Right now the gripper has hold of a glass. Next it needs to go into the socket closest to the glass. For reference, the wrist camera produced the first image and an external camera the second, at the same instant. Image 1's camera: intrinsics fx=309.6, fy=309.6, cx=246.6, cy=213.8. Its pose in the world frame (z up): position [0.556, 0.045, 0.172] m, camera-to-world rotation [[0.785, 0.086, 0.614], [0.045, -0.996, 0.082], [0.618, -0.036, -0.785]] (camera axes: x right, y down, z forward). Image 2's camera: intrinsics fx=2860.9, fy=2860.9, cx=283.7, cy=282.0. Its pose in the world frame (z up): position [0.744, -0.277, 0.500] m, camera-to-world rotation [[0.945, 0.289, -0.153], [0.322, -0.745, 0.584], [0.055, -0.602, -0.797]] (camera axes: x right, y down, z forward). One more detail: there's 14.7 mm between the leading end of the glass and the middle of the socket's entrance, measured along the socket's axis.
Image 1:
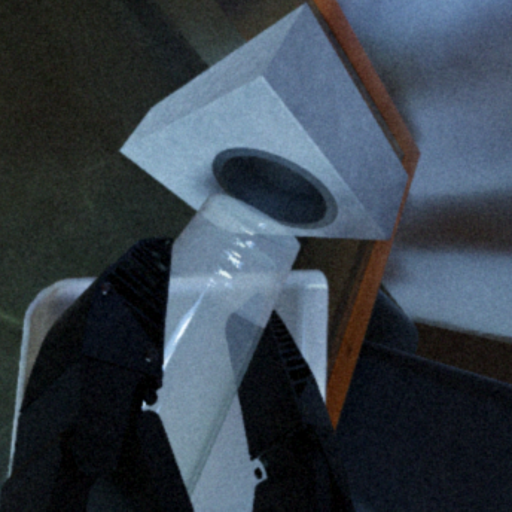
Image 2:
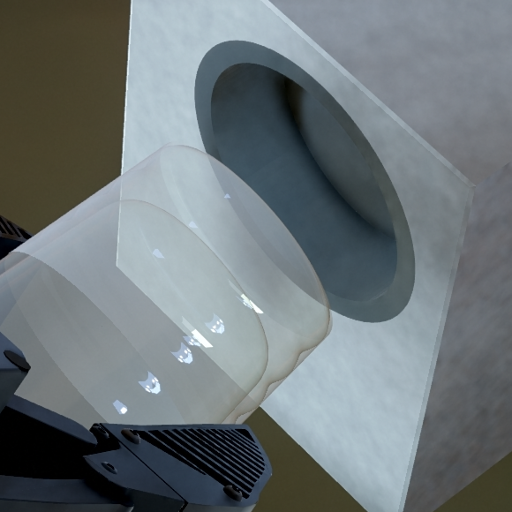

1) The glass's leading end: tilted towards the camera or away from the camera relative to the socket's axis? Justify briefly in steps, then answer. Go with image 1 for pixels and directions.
If it were straight, the glass would be seen about 69° from end-on
It's seen about 78° from end-on
Its rear end leans 78 - 69 = 9° away from the camera, so its leading end points towards the camera
Final answer: Towards
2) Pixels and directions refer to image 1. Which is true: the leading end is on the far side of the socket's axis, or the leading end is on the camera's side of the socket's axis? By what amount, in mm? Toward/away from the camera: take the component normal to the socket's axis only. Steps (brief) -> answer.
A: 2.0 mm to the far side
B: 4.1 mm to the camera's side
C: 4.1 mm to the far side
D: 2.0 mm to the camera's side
Image 1: leading end at (254, 220), socket at (271, 193)
Image 2: leading end at (249, 238), socket at (301, 183)
Let g be the gap along the axis, d the offset away from image 1's camera, and s the offset to the right in image 1
s ≈ -1.5 mm
In image 1 it looks 15.0 mm out along the axis: 0.89 g + 0.45 d = 15.0
In image 2 it looks 3.0 mm across the axis (down is positive): 0.9 d + 0.44 s = 3.0
Solving: g = 14.8 mm, d = 4.1 mm
Final answer: C
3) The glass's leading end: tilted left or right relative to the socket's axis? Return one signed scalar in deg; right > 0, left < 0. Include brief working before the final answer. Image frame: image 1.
Leading end at (254, 220)
50 mm back along its center line: (198, 316)
If it were straight, that would be at (205, 321)
The difference has a component of 9.0 px left
At about 2.34 px/mm, that's 9.0 / 2.34 = 3.8 mm
Its rear end leans asin(3.8 / 50) = 4° that way, so its leading end points right
Final answer: 4
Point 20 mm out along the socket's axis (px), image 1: (254, 229)
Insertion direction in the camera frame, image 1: [0.42, -0.83, 0.37]
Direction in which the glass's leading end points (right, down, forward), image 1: [0.50, -0.84, 0.22]
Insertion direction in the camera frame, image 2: [0.74, -0.51, 0.44]
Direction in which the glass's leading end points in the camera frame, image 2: [0.72, -0.62, 0.31]
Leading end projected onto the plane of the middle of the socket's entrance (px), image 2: (304, 200)
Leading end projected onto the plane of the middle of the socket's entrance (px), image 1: (267, 195)
